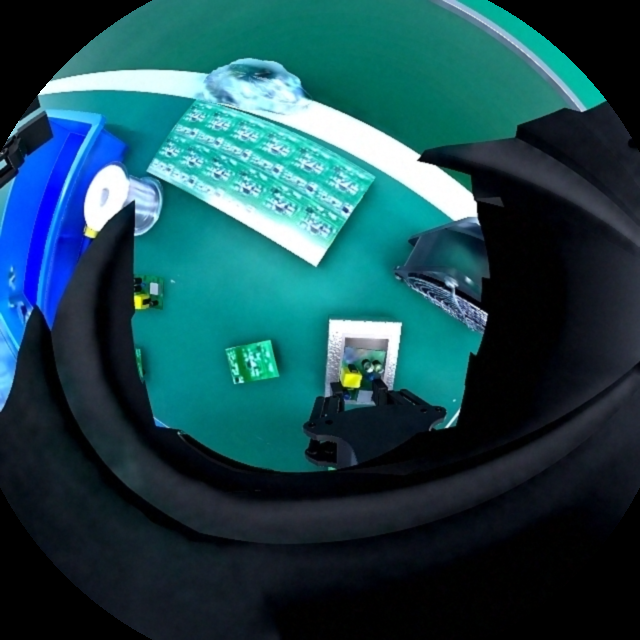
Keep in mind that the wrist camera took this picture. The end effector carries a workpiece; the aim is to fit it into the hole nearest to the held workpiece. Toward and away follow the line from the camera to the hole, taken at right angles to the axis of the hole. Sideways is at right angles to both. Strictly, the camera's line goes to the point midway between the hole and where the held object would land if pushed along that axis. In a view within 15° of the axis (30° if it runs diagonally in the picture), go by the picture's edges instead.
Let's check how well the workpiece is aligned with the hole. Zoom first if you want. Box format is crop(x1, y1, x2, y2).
crop(290, 310, 410, 430)
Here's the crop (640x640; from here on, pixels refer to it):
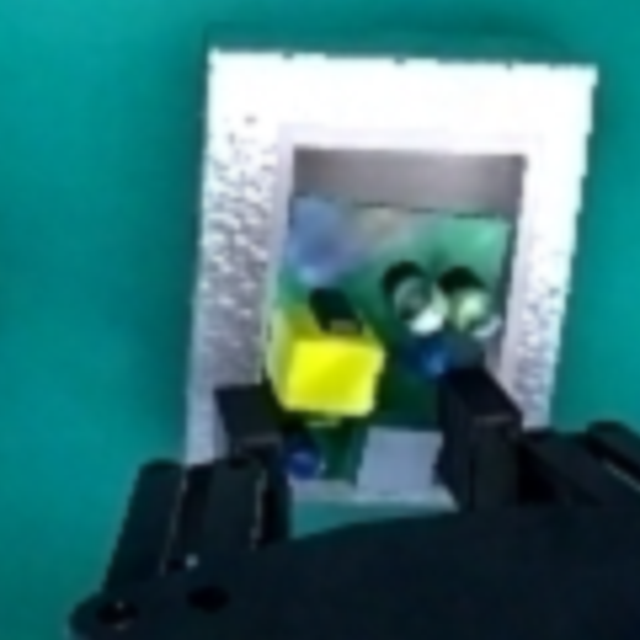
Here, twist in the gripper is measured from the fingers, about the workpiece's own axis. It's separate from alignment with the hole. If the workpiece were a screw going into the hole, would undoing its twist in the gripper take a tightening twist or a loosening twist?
It would take a loosening twist of 10.1 degrees.
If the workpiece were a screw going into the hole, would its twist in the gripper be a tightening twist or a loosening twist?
It would be a tightening twist of 10.1 degrees.
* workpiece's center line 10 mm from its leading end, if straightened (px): (383, 374)
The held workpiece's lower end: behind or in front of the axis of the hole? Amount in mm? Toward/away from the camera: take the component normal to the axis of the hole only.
0.8 mm behind
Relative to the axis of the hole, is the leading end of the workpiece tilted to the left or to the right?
left
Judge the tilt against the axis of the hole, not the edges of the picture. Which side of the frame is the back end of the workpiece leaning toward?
Right
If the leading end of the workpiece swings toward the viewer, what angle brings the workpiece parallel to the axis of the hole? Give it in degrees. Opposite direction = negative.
0.1
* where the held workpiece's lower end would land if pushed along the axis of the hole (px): (363, 314)
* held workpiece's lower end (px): (374, 348)
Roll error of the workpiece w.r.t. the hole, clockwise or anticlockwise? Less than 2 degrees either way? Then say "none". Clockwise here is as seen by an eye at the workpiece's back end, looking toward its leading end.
clockwise
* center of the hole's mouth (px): (397, 295)
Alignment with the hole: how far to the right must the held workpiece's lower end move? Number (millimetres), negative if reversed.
6.6
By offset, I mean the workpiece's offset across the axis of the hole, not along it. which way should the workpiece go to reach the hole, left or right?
right
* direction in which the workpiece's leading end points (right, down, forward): [-0.08, -0.16, 0.98]
